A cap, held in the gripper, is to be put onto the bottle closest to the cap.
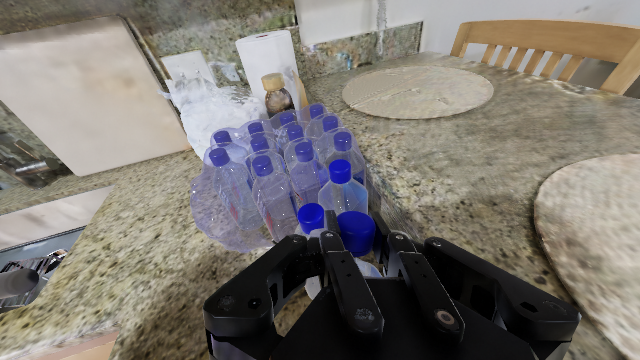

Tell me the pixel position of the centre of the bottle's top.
(355, 271)
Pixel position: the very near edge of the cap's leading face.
(354, 257)
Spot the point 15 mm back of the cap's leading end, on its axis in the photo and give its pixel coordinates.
(354, 226)
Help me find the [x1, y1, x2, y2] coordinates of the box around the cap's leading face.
[333, 230, 372, 257]
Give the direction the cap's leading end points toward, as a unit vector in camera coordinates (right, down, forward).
[-0.03, 0.91, 0.41]
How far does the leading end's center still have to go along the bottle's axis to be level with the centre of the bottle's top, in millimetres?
27.9 mm
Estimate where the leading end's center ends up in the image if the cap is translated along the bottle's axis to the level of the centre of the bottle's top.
(353, 261)
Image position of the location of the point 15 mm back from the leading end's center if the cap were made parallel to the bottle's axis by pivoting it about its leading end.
(351, 230)
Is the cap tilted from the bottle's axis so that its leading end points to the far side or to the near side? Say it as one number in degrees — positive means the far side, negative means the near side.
-18
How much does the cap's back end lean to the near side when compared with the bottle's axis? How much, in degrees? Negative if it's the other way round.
-18
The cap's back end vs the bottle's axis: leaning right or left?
right
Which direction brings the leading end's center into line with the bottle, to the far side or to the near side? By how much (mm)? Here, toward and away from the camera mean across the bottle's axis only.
8.7 mm to the near side
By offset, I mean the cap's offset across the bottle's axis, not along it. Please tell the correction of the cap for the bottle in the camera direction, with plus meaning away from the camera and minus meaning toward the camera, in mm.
-8.7 mm
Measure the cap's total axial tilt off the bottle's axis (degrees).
20
